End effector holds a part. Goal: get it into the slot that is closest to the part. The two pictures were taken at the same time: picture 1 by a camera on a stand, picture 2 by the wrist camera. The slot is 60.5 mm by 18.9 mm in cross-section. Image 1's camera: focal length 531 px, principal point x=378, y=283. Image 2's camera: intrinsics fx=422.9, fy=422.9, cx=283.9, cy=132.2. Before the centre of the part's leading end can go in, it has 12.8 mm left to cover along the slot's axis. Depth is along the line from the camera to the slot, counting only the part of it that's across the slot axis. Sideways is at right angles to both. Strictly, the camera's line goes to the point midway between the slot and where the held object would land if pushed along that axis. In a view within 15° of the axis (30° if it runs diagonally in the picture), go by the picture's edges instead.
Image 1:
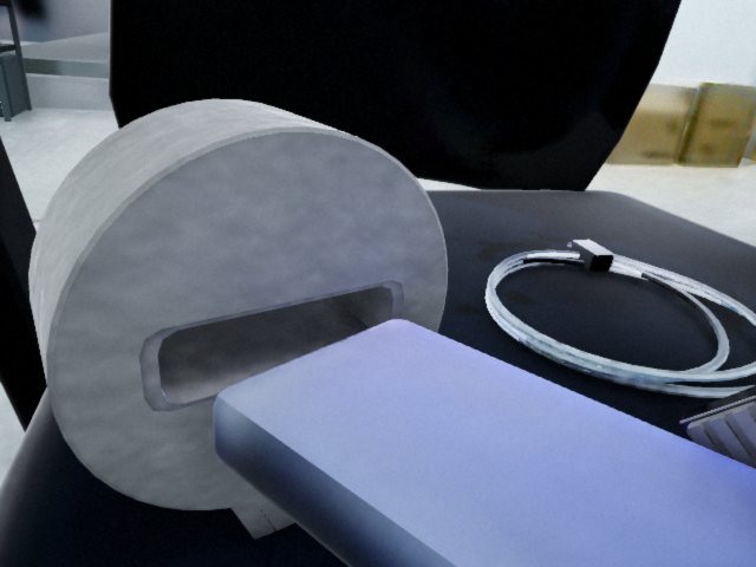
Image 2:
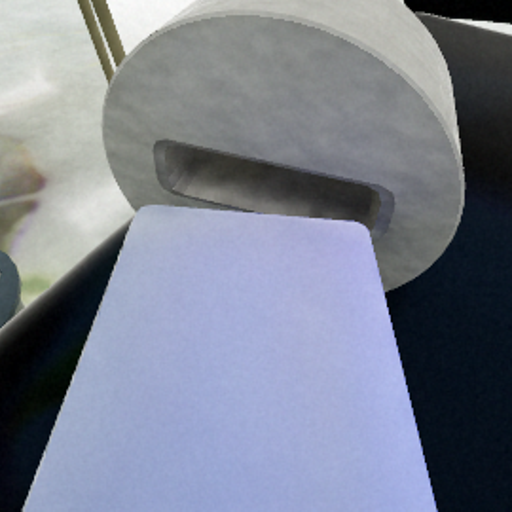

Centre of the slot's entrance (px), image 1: x=290, y=340
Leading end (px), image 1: x=316, y=373
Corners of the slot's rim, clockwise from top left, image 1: x=155, y=335, x=395, y=283, x=388, y=344, x=163, y=409
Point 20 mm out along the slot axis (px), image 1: x=331, y=384
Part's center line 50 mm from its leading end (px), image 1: x=518, y=488
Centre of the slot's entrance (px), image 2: x=267, y=190
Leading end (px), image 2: x=253, y=229
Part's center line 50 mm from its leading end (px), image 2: x=240, y=470
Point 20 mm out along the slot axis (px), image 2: x=243, y=246
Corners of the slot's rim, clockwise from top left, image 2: x=162, y=141, x=384, y=189, x=371, y=239, x=169, y=191
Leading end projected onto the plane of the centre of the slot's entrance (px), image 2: x=267, y=194
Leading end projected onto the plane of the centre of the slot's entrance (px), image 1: x=291, y=345

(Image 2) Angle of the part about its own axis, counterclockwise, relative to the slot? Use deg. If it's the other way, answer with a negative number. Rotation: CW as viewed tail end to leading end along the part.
-4

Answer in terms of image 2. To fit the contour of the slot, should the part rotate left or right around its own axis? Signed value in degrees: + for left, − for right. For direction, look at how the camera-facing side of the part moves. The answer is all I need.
4

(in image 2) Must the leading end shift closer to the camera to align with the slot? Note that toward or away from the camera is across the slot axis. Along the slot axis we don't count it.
Yes

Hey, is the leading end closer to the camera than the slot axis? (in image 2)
No

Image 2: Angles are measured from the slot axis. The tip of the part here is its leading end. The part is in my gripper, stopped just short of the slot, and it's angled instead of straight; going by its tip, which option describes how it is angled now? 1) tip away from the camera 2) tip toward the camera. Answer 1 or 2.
1

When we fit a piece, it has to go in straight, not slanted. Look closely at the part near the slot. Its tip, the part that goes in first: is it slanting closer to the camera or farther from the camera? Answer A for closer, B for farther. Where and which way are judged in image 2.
B

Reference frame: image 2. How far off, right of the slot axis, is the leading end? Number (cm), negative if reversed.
0.06

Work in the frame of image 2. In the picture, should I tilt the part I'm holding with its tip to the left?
No

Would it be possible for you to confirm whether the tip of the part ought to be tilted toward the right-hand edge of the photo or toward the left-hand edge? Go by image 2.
It ought to be tilted toward the right-hand edge.

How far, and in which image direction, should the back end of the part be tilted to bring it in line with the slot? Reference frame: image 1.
14° to the left

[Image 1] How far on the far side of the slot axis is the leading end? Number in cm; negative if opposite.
0.14
